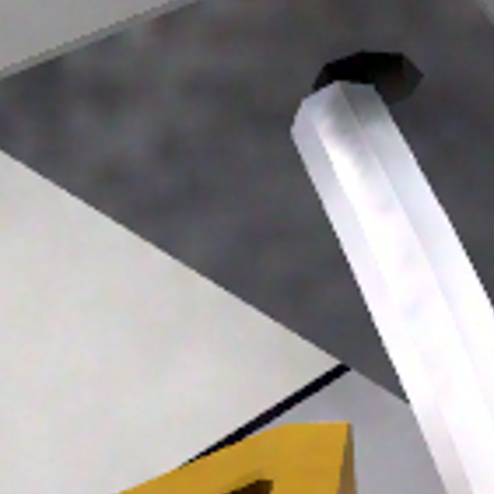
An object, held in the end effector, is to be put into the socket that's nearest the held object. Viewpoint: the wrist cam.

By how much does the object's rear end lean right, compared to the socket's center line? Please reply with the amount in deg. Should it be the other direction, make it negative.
+11
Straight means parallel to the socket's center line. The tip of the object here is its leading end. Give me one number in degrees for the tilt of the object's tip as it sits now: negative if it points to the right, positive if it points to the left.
+11°
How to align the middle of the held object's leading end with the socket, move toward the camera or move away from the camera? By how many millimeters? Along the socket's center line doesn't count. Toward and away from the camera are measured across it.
0.0 mm
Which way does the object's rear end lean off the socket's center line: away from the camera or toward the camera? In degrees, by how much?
20° toward
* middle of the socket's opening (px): (367, 81)
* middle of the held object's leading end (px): (340, 121)
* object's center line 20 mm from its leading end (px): (418, 285)
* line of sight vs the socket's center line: 58°
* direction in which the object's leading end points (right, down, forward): [-0.36, -0.52, 0.78]
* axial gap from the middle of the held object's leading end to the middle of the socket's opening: 3.4 mm
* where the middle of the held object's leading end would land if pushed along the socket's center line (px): (335, 87)
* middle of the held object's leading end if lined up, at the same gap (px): (373, 115)
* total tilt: 23°
